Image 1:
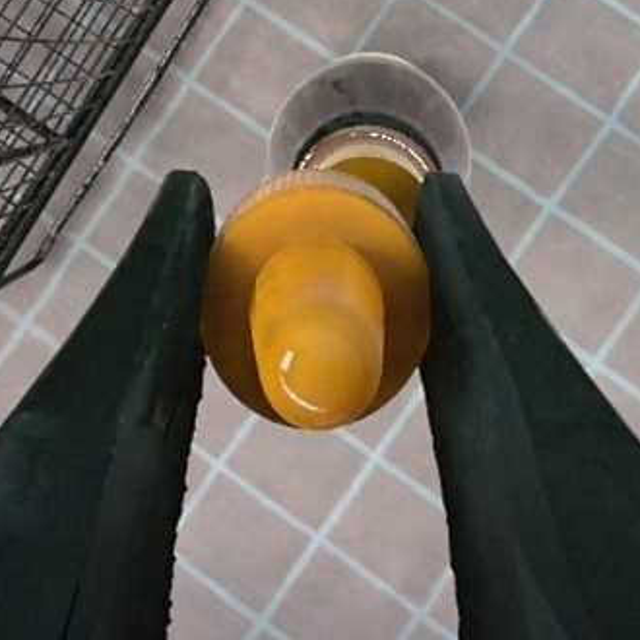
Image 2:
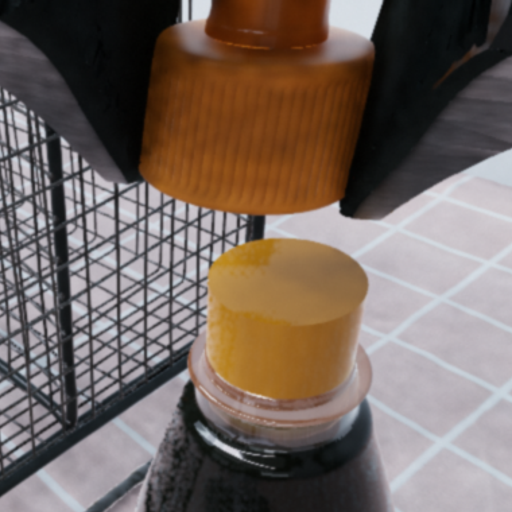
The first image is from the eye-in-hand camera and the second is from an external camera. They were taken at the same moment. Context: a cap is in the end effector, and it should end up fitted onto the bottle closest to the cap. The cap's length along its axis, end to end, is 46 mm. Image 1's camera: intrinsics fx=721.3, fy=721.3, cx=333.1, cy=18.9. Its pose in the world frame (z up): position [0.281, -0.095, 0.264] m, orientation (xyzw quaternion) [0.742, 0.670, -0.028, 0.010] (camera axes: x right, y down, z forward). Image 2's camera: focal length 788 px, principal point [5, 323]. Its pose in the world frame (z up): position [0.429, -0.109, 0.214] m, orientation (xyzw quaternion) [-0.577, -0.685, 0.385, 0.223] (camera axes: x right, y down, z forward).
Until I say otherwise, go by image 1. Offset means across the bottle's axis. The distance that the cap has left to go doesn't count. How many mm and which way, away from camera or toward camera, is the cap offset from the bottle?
3.0 mm away from the camera.
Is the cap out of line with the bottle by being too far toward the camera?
No
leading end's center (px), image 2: [241, 172]
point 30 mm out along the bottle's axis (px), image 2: [301, 108]
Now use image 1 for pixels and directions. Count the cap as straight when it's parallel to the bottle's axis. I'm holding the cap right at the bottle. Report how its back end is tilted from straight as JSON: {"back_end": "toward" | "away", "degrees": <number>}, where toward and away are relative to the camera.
{"back_end": "toward", "degrees": 7.5}
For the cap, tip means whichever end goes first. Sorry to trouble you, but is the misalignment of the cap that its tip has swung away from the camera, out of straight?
Yes
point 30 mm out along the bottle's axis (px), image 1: [363, 284]
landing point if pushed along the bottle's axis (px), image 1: [323, 236]
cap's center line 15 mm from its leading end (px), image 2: [257, 73]
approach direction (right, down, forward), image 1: [0.06, 0.02, 1.00]
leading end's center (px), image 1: [314, 274]
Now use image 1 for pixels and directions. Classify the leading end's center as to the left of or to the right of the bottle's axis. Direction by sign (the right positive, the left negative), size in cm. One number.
-0.73
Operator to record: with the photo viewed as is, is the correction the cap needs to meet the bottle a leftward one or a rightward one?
Rightward
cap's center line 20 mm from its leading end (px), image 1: [315, 307]
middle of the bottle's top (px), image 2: [285, 278]
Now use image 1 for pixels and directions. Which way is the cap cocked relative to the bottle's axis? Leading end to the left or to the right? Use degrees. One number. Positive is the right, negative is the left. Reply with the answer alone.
-4.2
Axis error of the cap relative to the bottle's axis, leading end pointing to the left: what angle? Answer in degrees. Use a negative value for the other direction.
4.2
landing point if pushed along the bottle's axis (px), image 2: [236, 281]
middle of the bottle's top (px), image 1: [365, 227]
